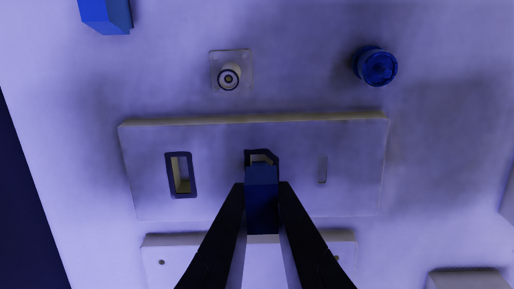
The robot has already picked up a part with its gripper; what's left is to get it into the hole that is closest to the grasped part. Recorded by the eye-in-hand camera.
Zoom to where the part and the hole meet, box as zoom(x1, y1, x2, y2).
zoom(230, 120, 330, 220)
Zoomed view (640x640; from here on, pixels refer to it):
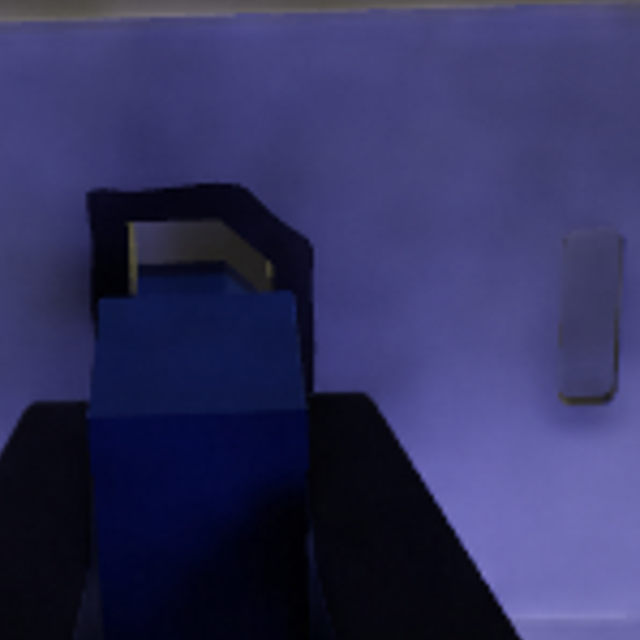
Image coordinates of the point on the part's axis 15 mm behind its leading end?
(202, 478)
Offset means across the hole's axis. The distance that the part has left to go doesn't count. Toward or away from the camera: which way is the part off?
Toward the camera
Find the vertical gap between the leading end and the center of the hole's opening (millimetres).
6
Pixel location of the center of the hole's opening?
(203, 336)
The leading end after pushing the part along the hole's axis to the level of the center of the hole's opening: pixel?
(200, 326)
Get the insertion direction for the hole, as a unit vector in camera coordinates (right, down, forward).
[0.01, -0.41, 0.91]
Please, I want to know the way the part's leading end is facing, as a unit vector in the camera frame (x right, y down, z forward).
[0.01, -0.34, 0.94]
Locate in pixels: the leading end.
(200, 371)
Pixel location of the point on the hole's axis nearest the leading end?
(204, 382)
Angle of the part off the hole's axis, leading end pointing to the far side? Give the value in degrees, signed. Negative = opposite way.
3.8
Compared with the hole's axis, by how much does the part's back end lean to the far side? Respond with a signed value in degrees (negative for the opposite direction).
-3.8
